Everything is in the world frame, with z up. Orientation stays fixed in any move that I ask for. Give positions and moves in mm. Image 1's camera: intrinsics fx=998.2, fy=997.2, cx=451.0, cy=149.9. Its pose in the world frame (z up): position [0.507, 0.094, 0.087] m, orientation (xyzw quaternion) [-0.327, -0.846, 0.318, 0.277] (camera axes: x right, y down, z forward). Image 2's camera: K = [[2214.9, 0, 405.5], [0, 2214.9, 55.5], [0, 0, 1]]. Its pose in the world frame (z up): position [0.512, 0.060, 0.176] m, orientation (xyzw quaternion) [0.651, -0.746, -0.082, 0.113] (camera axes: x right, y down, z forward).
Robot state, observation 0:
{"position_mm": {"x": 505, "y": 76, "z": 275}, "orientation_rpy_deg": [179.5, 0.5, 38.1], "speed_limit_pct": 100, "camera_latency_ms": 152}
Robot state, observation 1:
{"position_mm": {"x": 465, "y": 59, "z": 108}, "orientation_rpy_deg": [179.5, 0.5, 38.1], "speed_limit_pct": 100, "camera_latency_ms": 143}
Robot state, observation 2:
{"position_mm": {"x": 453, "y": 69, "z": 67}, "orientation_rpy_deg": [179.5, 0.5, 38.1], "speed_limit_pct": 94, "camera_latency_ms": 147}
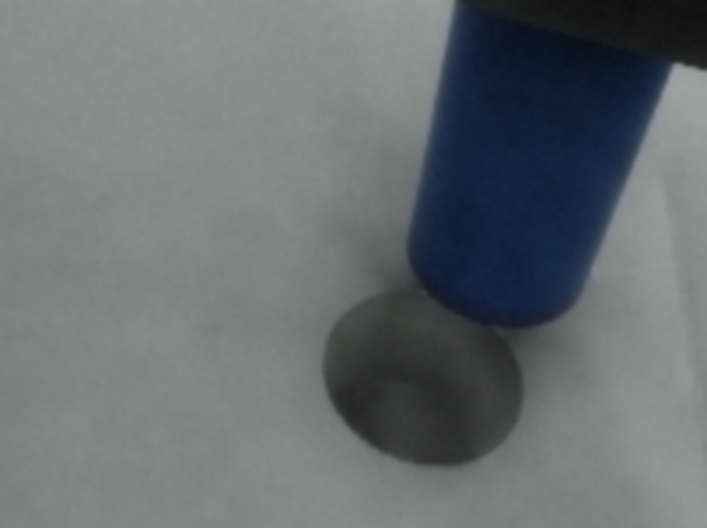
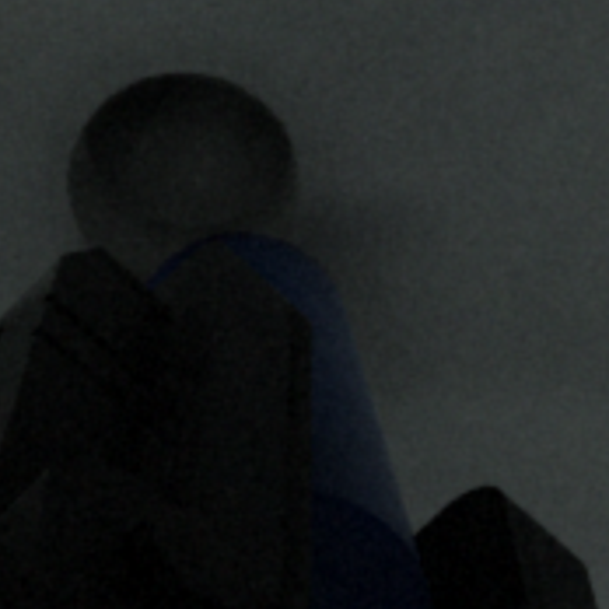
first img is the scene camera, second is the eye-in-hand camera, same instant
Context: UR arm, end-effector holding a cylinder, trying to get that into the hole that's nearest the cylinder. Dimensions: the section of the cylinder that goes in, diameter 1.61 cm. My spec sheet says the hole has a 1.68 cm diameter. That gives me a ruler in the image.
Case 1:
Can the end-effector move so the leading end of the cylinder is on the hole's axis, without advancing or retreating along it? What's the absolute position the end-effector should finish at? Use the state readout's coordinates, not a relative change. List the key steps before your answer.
Now at {"x": 453, "y": 69, "z": 67}
Move by {"x": 11, "y": 3, "z": 0}
x: 453 + 11 = 464
y: 69 + 3 = 72
z: 67 + 0 = 67
Answer: {"x": 464, "y": 72, "z": 67}
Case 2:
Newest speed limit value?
94%
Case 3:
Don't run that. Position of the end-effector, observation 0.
{"x": 505, "y": 76, "z": 275}
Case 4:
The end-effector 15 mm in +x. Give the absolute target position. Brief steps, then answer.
Now at {"x": 453, "y": 69, "z": 67}
Move by {"x": 15, "y": 0, "z": 0}
x: 453 + 15 = 468
y: 69 + 0 = 69
z: 67 + 0 = 67
Answer: {"x": 468, "y": 69, "z": 67}
